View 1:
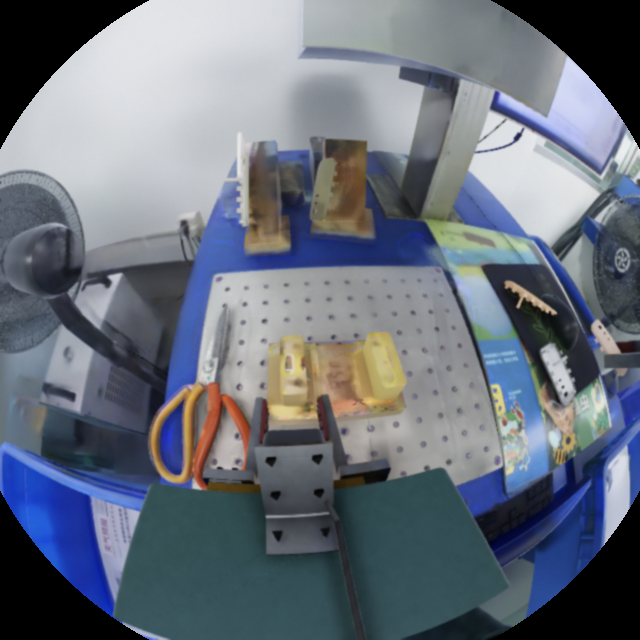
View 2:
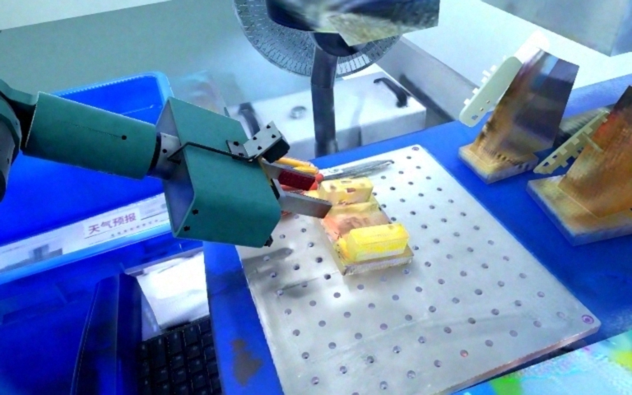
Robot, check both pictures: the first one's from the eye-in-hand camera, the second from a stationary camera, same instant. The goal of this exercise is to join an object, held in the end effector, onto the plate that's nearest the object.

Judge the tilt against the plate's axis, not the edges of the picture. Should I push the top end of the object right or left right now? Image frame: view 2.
Left
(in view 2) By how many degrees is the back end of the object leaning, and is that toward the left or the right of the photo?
13°, toward the right.
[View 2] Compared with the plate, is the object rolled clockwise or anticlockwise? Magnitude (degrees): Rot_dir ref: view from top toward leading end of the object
0°
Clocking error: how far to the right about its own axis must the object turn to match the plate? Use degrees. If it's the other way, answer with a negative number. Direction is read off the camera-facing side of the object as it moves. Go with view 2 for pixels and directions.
0
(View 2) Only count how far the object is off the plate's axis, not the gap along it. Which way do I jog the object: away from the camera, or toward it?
toward
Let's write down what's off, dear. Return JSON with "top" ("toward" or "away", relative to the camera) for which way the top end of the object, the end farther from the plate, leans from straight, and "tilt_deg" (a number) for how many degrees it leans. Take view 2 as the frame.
{"top": "away", "tilt_deg": 2}
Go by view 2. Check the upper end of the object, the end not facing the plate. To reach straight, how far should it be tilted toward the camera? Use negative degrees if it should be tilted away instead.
2°
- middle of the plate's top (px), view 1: (348, 368)
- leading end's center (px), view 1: (332, 382)
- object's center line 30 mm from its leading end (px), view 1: (337, 363)
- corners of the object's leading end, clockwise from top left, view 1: (269, 350), (382, 346), (402, 414), (268, 425)
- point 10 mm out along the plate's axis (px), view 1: (350, 365)
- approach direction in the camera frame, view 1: [-0.03, 0.52, 0.85]
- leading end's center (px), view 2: (354, 230)
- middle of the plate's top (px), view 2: (377, 249)
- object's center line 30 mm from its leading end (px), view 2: (360, 207)
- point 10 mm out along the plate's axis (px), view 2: (377, 242)
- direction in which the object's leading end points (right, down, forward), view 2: [-0.16, 0.77, 0.61]
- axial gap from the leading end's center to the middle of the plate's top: 17.6 mm
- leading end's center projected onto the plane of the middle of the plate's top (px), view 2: (354, 242)
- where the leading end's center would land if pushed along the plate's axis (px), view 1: (331, 388)
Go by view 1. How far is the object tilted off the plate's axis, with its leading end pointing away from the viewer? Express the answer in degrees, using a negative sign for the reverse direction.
-13
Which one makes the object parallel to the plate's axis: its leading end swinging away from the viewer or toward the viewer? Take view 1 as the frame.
away
